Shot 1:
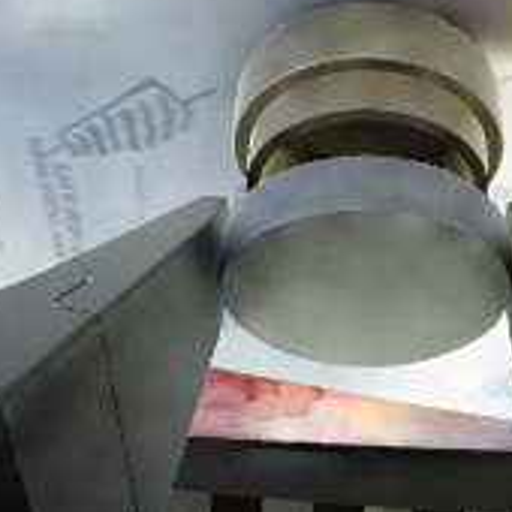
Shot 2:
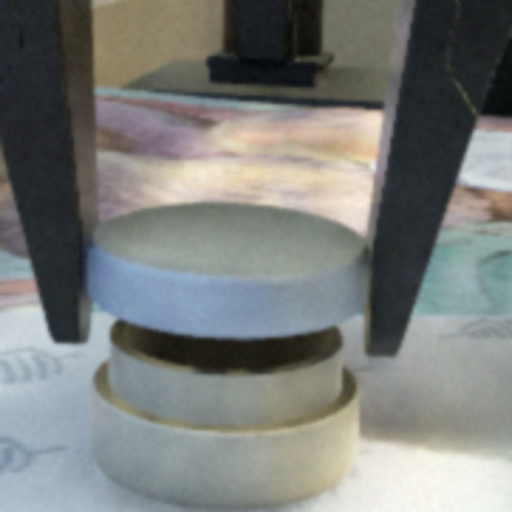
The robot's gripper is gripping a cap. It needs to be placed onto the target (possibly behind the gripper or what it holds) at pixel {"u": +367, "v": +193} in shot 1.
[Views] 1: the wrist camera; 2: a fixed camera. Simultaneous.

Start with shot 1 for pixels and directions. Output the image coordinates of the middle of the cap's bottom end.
[366, 247]
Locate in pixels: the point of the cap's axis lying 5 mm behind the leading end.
[366, 278]
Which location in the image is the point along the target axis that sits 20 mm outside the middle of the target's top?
[364, 317]
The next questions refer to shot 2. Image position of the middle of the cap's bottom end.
[227, 291]
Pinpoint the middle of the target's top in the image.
[226, 333]
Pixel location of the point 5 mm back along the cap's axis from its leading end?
[228, 257]
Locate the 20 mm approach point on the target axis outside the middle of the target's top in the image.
[230, 198]
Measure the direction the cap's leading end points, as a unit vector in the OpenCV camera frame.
[-0.03, 0.98, 0.18]
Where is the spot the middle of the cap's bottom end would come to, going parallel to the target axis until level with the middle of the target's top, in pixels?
[225, 339]
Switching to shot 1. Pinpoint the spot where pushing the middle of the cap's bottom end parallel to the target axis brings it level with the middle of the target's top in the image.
[367, 206]
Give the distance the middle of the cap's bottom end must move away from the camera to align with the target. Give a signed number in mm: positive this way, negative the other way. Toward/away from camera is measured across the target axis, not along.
-2.9
